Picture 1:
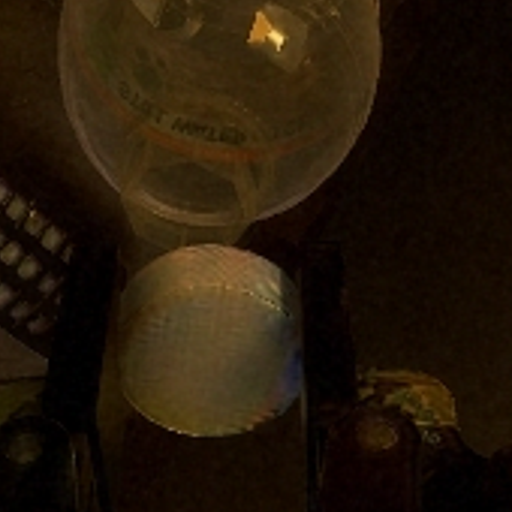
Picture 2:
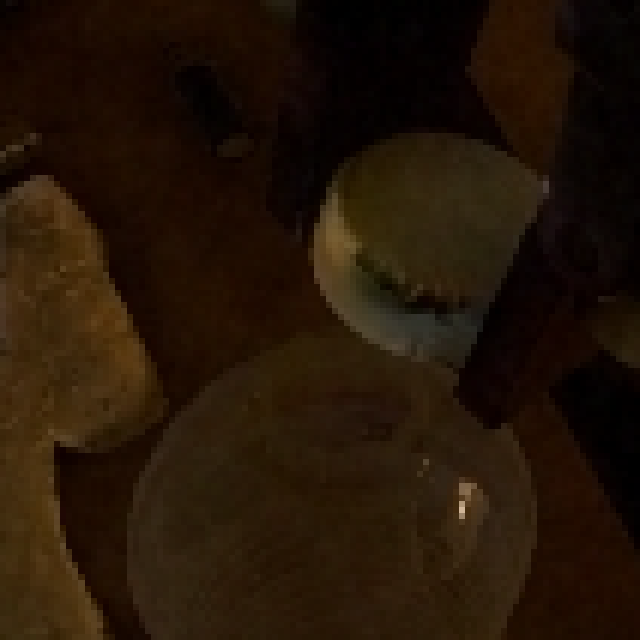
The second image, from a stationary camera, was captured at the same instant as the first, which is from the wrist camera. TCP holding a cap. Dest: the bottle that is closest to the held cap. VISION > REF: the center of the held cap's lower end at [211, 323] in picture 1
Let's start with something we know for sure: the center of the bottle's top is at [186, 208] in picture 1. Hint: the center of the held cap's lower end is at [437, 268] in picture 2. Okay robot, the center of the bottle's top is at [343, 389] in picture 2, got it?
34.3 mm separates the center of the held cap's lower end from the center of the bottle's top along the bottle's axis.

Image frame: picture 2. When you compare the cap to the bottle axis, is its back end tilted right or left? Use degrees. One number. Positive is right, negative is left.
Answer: 10.5
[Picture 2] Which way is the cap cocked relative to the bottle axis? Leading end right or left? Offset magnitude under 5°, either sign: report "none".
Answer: Left
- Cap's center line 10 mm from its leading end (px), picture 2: [458, 220]
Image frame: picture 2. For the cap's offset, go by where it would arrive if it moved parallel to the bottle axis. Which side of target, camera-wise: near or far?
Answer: Near.
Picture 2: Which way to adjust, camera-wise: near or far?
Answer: Far.
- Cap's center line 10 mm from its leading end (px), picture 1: [210, 365]
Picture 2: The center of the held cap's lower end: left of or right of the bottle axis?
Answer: Right
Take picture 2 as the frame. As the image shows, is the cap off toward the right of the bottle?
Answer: Yes
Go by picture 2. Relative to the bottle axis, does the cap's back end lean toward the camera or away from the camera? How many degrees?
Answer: Away, 0.9°
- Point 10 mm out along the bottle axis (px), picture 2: [343, 353]
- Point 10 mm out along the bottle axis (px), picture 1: [178, 246]
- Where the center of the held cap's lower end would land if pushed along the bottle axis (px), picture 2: [423, 405]
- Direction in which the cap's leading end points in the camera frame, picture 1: [-0.01, -0.59, 0.81]
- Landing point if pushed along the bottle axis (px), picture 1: [236, 181]
